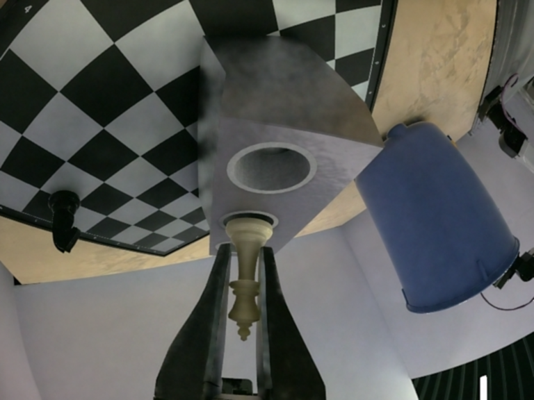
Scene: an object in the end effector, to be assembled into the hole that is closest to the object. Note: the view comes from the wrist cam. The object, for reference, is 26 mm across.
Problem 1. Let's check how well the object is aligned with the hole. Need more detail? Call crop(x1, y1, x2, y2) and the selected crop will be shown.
crop(110, 180, 320, 390)
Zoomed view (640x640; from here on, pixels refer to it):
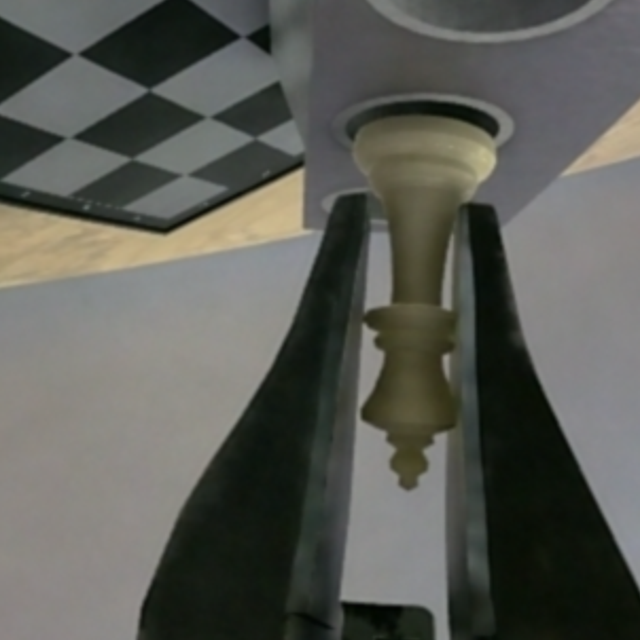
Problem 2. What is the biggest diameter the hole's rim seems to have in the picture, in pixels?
155 px
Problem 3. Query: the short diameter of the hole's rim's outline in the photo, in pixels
57 px
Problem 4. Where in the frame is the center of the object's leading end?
x=425, y=144
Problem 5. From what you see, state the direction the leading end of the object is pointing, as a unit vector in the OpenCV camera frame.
[0.02, -0.87, 0.49]
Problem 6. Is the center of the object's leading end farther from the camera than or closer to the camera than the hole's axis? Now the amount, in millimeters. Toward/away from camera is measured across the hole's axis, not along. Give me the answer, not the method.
Closer, 0.4 mm
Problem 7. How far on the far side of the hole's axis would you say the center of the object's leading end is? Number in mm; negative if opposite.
-0.4
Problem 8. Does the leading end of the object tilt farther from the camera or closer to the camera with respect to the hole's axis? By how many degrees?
Farther, 2°
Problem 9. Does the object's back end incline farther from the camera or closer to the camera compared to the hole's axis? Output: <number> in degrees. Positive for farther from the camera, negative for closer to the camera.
-2
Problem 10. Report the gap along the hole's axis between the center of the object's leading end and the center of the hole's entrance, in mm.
2.6 mm
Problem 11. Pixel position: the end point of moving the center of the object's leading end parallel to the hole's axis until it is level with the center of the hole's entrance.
x=425, y=130
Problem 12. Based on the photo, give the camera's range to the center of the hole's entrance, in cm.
13.3 cm
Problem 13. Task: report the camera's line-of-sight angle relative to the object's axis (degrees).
67°
